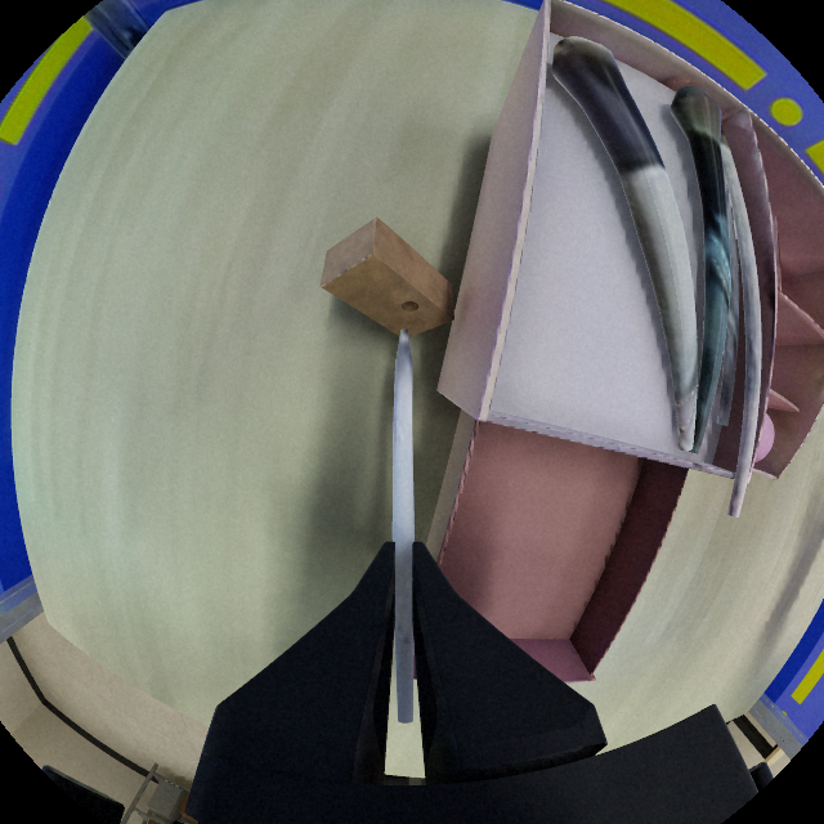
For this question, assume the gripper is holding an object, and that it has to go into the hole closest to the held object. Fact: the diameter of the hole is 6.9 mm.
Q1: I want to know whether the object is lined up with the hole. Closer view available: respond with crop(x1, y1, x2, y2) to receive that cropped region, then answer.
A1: crop(320, 260, 470, 410)
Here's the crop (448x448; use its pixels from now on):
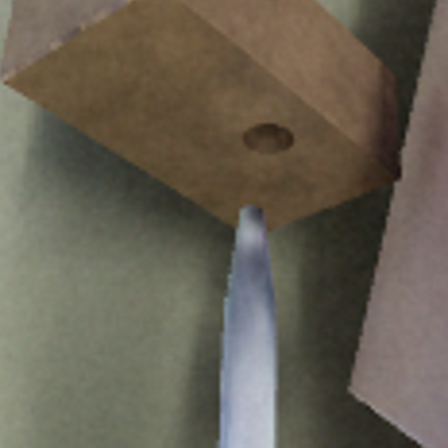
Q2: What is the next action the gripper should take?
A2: Swing the object's rear end 6 degrees away from the camera, pivoting on its leading end. Move the object 2.0 mm right and 7.9 mm towards the camera. Then guide it straight in.
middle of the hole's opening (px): (268, 139)
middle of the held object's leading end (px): (252, 213)
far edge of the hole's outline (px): (268, 154)
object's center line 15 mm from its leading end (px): (251, 305)
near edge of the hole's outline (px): (268, 123)
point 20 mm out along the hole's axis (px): (266, 270)
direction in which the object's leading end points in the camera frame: [0.00, -0.91, 0.42]
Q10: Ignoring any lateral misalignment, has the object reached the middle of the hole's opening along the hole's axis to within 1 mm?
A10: no
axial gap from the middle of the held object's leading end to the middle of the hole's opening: 6.6 mm
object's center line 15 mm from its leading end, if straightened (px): (249, 311)
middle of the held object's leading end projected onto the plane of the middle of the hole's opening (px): (252, 172)
